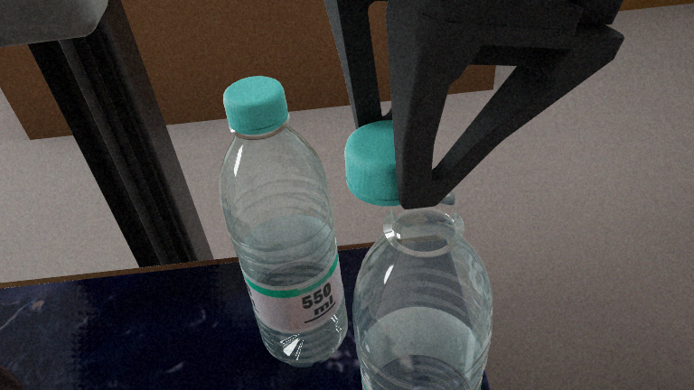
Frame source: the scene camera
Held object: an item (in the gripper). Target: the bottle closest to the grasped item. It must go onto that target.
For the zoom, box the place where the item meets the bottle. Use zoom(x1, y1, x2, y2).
zoom(220, 30, 480, 290)
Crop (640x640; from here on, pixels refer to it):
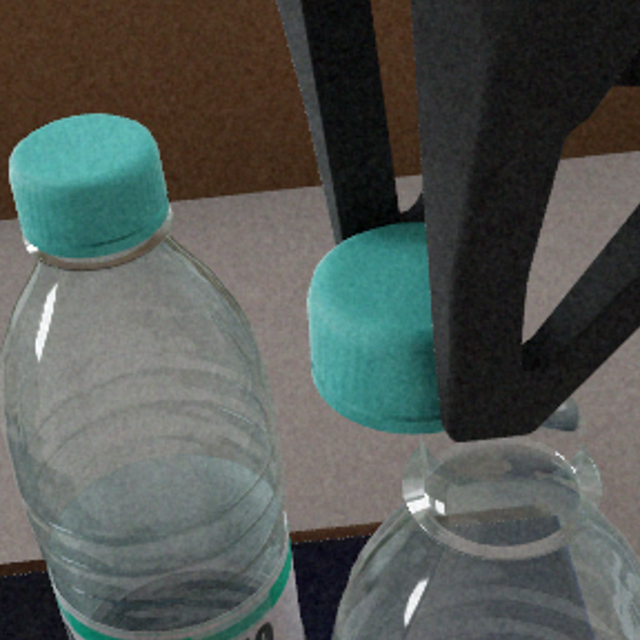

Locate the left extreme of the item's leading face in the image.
[312, 365]

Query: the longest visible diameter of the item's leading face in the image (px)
208

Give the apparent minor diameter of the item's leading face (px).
134

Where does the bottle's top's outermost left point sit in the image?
[401, 480]

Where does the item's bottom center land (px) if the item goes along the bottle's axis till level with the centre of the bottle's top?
[419, 478]

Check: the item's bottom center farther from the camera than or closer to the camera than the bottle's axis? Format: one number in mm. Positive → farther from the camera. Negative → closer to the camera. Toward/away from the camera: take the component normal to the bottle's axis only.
+0.5

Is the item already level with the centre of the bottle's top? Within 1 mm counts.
no

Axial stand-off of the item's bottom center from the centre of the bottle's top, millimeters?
24.2 mm

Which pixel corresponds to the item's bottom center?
[415, 364]
